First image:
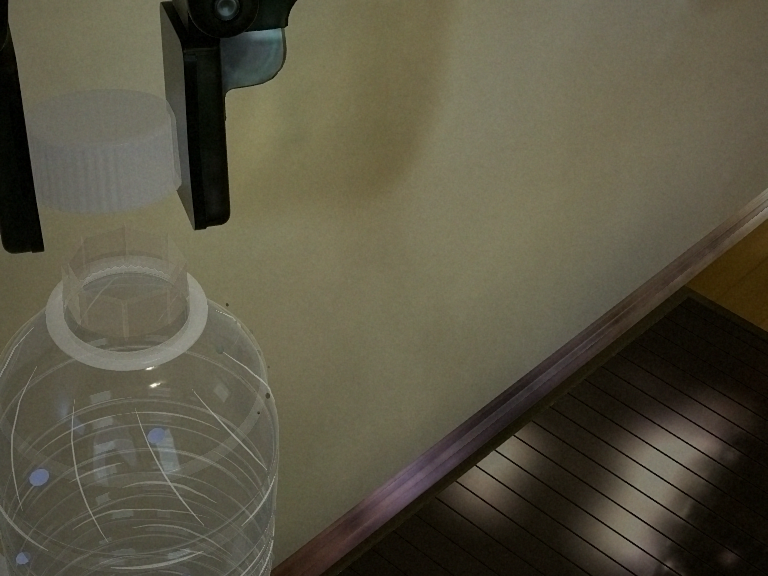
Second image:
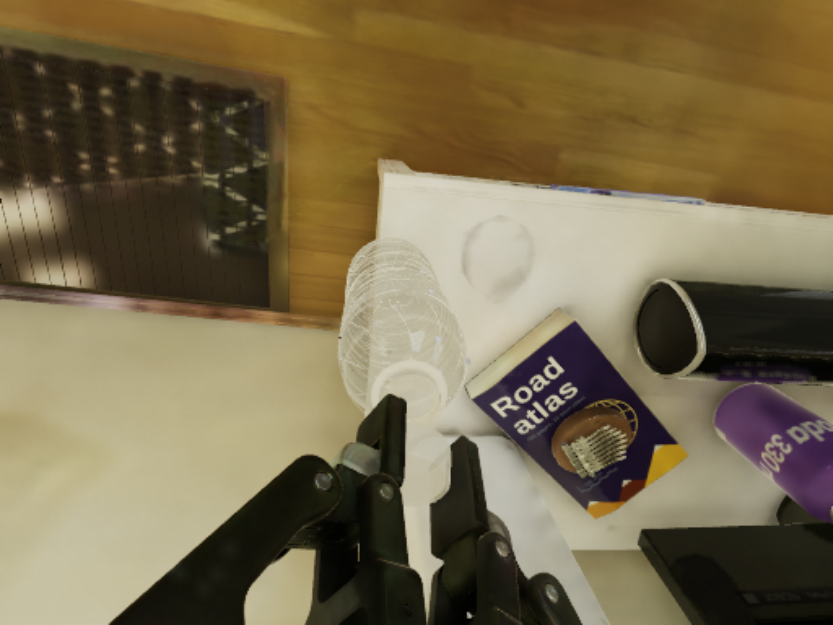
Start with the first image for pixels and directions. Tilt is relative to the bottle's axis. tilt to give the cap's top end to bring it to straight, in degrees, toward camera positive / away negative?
+14.7°

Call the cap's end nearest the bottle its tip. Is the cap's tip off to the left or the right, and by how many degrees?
The right, 1.5°

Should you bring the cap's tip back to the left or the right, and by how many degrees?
The left, 1.5°

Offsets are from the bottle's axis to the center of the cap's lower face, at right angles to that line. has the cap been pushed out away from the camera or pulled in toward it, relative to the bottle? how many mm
pushed out away from the camera, 5 mm

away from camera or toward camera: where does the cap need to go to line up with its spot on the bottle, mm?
toward camera, 5 mm

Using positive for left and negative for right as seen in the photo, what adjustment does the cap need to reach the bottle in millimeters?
-2 mm

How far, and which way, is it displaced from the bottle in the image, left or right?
2 mm left
